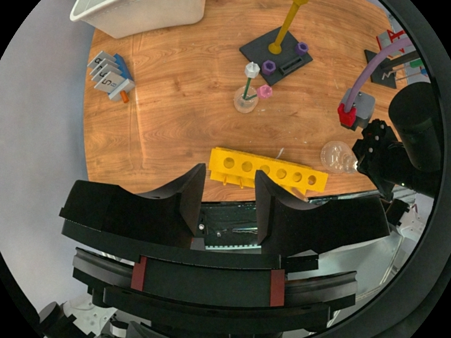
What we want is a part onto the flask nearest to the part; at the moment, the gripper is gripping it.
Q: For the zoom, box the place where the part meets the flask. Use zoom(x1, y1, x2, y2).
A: zoom(310, 110, 410, 210)
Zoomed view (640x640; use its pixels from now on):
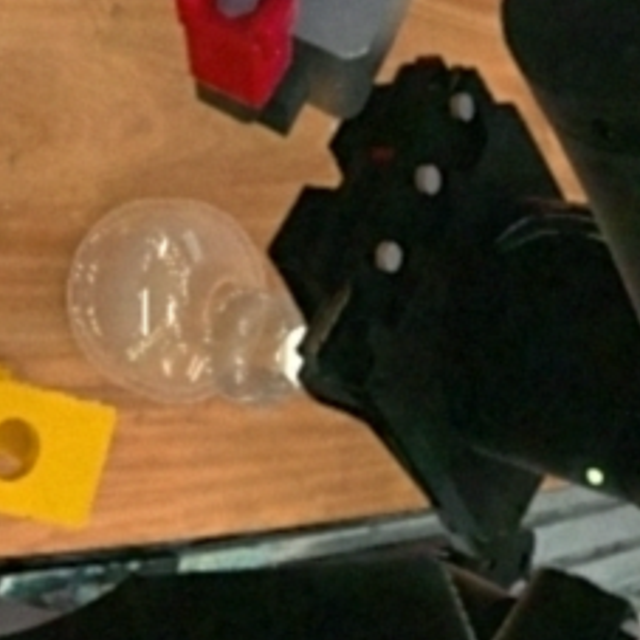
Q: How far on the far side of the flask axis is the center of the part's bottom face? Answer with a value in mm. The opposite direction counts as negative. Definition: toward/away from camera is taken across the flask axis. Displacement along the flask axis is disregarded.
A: -3.3
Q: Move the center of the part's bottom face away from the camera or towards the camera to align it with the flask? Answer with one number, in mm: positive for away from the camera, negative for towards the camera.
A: 3.3
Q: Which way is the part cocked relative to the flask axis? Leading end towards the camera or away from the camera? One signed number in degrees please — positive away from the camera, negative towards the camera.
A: 1.0
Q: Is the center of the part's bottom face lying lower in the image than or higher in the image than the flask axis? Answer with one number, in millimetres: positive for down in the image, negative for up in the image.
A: 9.7
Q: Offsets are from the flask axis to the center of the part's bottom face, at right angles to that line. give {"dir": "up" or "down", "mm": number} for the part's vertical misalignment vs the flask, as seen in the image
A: {"dir": "down", "mm": 9.7}
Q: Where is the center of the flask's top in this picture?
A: (234, 313)
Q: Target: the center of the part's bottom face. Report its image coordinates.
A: (246, 346)
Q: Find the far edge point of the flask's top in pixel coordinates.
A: (264, 320)
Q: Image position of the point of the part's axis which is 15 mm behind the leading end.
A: (272, 350)
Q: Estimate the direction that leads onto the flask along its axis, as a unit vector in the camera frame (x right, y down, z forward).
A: [0.04, -0.17, 0.98]
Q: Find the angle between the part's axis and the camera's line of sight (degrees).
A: 38.3
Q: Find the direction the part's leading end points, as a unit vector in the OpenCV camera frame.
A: [0.05, -0.12, 0.99]
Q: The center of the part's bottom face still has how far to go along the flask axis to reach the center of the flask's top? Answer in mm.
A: 14.5 mm
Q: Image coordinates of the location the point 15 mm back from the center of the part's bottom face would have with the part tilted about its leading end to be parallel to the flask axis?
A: (272, 353)
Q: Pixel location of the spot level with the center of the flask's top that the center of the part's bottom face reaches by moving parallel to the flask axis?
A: (221, 339)
